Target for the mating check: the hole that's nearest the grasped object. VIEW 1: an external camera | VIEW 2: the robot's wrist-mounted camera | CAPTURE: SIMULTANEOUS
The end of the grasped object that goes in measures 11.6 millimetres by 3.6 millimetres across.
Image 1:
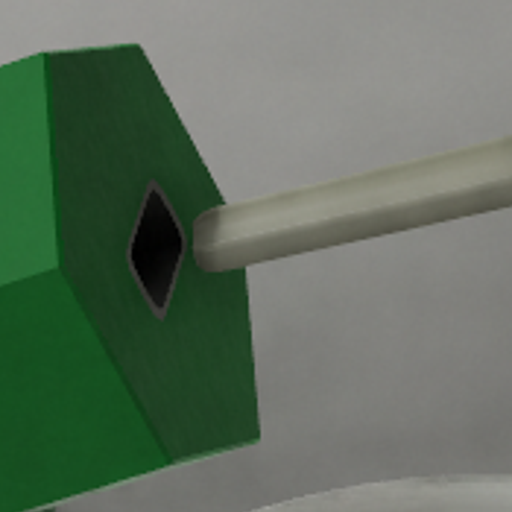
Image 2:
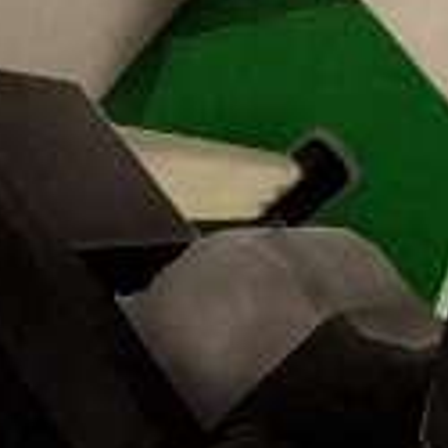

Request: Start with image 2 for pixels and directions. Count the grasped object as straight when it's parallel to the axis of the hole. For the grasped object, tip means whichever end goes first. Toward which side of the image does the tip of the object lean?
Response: Right

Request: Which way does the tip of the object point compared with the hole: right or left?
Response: Right

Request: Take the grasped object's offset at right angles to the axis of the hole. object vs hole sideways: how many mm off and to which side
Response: 1.5 mm, left

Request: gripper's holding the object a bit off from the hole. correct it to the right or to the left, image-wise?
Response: to the right

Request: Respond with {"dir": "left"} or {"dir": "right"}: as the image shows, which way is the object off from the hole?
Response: {"dir": "left"}
